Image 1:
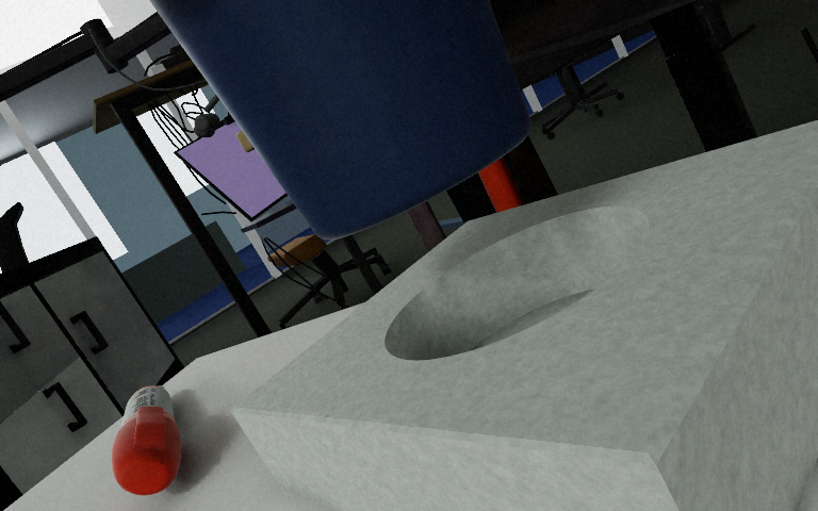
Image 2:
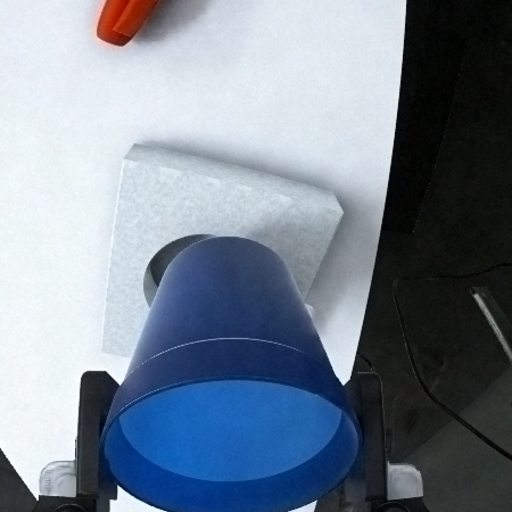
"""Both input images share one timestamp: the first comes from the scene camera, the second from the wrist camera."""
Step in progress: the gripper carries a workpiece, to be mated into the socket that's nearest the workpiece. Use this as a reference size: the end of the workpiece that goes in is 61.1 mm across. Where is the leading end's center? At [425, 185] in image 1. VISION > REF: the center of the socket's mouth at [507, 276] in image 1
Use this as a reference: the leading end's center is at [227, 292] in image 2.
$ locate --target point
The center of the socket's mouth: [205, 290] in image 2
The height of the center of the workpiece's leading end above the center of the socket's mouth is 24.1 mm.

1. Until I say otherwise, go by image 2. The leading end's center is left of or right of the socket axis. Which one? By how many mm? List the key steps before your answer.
Leading end at [227, 292], socket at [205, 290]
Gap along the axis ≈ 24.1 mm
Pushed straight in, it lands at [227, 263]
Its miss has a component of 20.9 px right
Scale that way ≈ 2.08 px/mm
Offset = 20.9 / 2.08 = 10.0 mm
So: right, 10.0 mm
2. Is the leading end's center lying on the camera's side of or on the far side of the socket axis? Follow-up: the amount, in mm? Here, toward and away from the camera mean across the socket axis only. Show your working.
Image 2: leading end at [227, 292], socket at [205, 290]
Image 1: leading end at [425, 185], socket at [507, 276]
Let g be the gap along the axis, d the offset away from image 2's camera, and s the offset to the right in image 2
s ≈ 10.1 mm
In image 2 it looks 0.4 mm out along the axis: 0.57 g + 0.82 d - 0.03 s = 0.4
In image 1 it looks 28.2 mm out along the axis: 0.95 g - 0.17 d + 0.25 s = 28.2
Solving: g = 24.2 mm, d = -15.9 mm
So: camera's side, 15.9 mm
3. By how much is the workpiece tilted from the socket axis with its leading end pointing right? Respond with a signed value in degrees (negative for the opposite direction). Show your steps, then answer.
Leading end at [227, 292]
50 mm back along its center line: [229, 379]
If it were straight, that would be at [226, 378]
The difference has a component of 2.6 px right
At about 2.96 px/mm, that's 2.6 / 2.96 = 0.9 mm
Its back end leans asin(0.9 / 50) = 1° that way, so its leading end points left
So: -1
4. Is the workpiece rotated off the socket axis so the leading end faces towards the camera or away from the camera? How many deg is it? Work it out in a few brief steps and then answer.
If it were straight, the workpiece would be seen about 35° from end-on
It's seen about 36° from end-on
Its back end leans 36 - 35 = 1° away from the camera, so its leading end points towards the camera
So: towards, 1°
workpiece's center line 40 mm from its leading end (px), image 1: [344, 30]
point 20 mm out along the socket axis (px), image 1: [466, 196]
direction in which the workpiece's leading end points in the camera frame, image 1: [0.46, 0.86, 0.20]
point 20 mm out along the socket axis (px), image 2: [203, 315]
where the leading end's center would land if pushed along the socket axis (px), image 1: [471, 271]
